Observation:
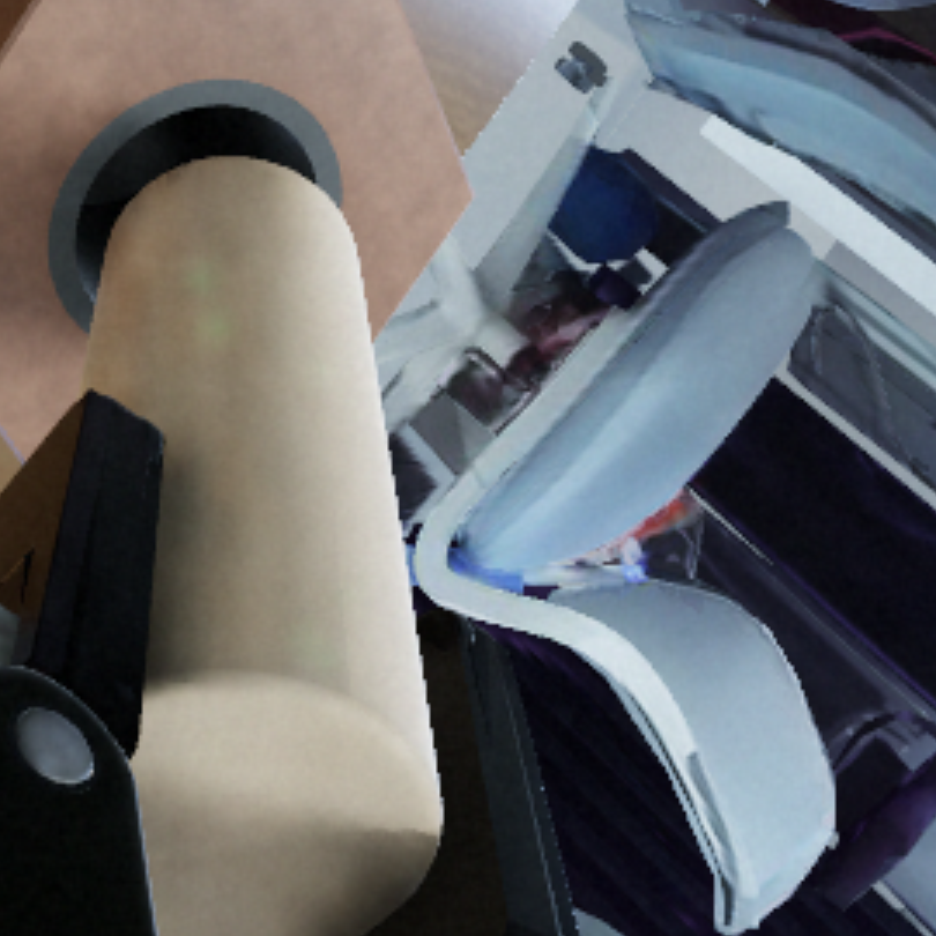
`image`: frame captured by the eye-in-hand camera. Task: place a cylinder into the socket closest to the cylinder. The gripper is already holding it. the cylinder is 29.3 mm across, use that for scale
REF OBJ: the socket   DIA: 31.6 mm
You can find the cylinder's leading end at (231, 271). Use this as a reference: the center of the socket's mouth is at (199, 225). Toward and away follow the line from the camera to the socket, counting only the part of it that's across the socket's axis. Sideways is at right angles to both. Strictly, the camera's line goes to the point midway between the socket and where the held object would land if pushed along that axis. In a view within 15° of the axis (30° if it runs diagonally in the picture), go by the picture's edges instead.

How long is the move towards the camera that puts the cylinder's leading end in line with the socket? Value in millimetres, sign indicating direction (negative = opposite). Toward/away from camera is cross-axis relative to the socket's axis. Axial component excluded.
0.4

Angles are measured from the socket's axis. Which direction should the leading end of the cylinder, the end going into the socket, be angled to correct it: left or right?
left

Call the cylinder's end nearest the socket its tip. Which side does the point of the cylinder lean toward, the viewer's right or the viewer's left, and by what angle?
The viewer's right, 16°

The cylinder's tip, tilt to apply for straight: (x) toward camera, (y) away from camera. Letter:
x

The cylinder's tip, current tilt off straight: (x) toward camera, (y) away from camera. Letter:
y
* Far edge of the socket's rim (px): (263, 304)
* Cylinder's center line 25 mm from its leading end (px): (229, 375)
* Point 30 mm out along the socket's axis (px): (303, 352)
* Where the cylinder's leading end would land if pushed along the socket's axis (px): (198, 230)
